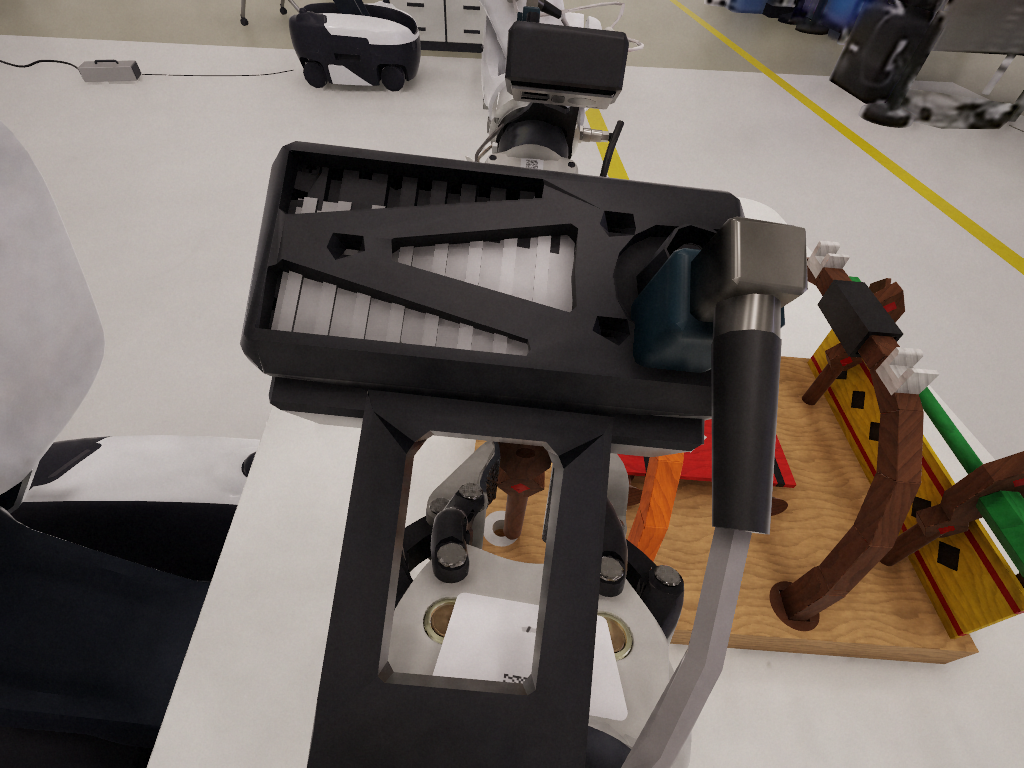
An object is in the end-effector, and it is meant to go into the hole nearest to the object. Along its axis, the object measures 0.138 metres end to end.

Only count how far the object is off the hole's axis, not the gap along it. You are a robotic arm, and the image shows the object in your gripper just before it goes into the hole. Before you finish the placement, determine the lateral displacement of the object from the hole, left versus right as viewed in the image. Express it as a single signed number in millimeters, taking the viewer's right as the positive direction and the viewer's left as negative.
+7 mm
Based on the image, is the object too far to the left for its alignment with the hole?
No
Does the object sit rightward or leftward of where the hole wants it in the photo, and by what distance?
Rightward, 7 mm
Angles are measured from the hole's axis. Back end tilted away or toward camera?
toward
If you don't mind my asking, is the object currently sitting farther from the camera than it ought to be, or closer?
closer
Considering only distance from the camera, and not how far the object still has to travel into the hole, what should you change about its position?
Move it farther from the camera
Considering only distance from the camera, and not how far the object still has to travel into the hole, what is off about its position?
It is too close to the camera
